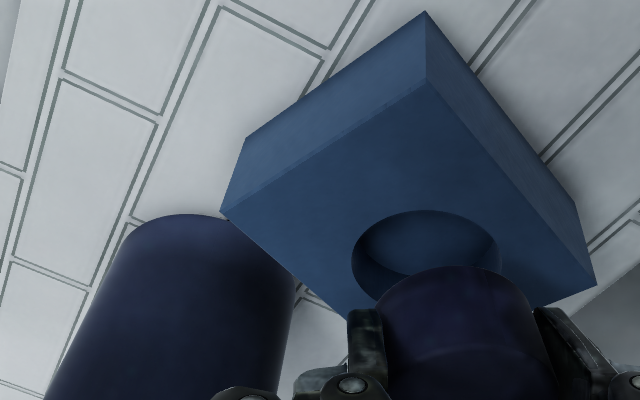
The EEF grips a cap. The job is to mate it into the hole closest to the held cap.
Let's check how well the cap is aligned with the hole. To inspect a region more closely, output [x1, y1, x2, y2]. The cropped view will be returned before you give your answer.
[270, 100, 570, 400]
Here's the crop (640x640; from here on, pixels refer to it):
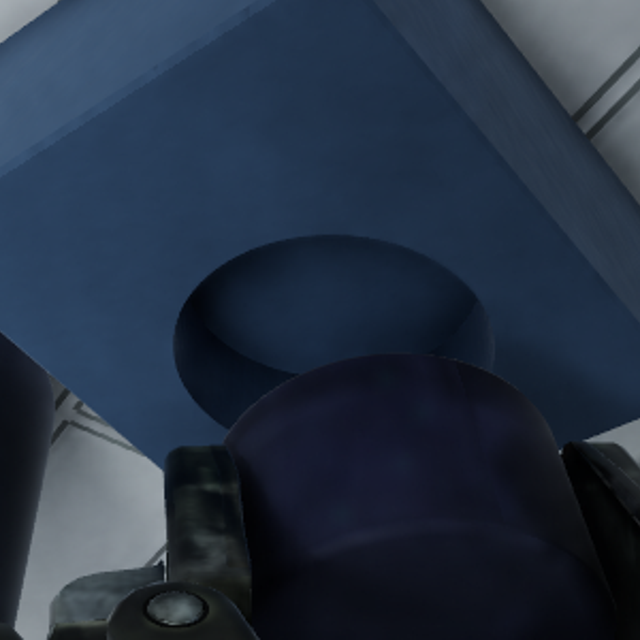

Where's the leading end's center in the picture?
[380, 480]

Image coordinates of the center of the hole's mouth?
[331, 354]

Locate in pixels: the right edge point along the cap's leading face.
[556, 467]

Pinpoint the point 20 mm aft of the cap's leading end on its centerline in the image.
[408, 610]

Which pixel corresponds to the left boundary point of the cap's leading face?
[208, 493]

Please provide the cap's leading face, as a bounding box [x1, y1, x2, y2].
[209, 348, 556, 595]

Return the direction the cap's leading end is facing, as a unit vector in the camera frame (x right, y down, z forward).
[0.01, -0.56, 0.83]

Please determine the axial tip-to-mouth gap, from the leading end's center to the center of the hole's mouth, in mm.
23 mm

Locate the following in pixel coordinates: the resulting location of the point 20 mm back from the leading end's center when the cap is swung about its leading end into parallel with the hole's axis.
[386, 620]

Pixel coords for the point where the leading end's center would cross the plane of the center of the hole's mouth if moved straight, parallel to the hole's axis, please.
[375, 349]

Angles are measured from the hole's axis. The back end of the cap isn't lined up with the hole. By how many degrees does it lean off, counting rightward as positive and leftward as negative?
+7°

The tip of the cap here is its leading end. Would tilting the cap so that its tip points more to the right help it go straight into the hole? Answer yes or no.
yes

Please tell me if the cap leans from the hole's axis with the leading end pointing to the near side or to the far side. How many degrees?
Far side, 5°

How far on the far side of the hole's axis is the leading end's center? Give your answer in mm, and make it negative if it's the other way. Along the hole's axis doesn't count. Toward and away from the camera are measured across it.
-1

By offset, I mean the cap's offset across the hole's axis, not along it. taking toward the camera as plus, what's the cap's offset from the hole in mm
+1 mm

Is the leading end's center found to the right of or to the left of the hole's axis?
Right
